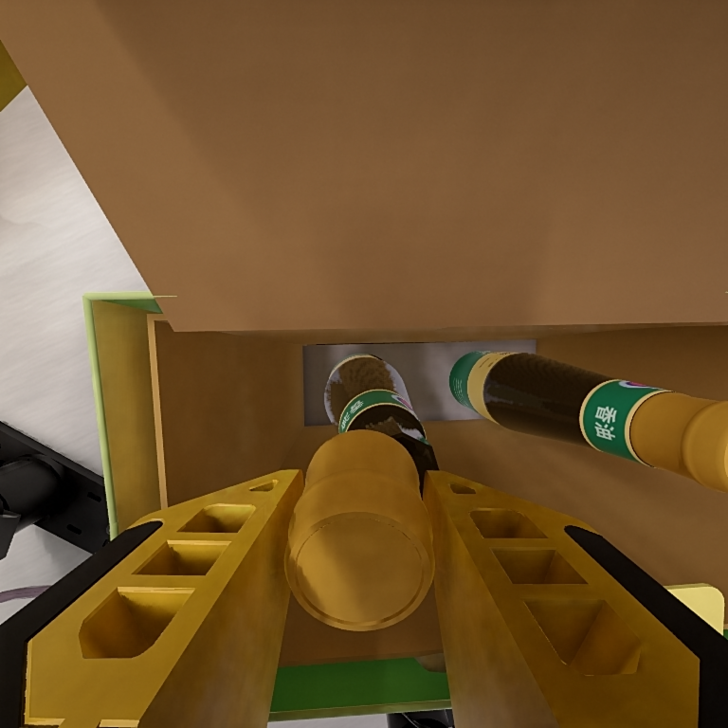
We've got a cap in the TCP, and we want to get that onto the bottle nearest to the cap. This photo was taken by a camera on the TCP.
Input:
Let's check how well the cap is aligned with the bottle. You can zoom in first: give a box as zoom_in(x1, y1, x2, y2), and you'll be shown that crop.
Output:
zoom_in(270, 340, 540, 610)
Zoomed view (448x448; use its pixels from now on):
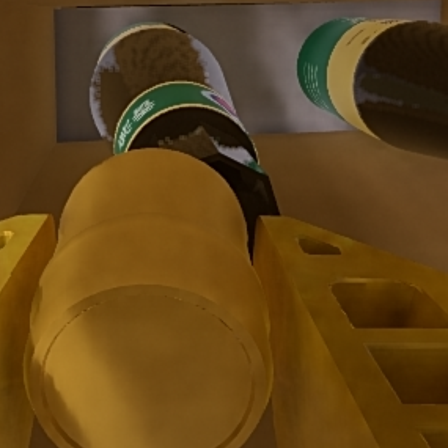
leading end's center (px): [153, 232]
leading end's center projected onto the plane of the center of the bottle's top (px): [151, 223]
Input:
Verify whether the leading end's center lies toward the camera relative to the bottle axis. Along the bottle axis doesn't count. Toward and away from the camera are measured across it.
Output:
yes
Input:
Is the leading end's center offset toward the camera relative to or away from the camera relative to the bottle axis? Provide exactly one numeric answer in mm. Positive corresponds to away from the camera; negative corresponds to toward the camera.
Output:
-4
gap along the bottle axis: 4 mm
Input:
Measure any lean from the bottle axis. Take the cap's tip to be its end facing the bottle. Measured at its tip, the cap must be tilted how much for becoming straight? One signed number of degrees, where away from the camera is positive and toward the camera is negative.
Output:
+8°
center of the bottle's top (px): [212, 225]
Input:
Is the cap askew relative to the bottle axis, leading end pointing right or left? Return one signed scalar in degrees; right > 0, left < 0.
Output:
7
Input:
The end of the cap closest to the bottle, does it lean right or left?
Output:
It leans right.
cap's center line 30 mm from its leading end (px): [148, 362]
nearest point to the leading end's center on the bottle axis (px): [216, 233]
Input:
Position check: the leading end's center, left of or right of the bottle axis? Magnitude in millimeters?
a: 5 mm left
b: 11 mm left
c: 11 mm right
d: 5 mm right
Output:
b
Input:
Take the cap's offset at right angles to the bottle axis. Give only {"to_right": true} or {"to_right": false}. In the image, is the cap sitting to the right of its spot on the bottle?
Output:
{"to_right": false}
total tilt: 11°
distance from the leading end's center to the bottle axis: 12 mm
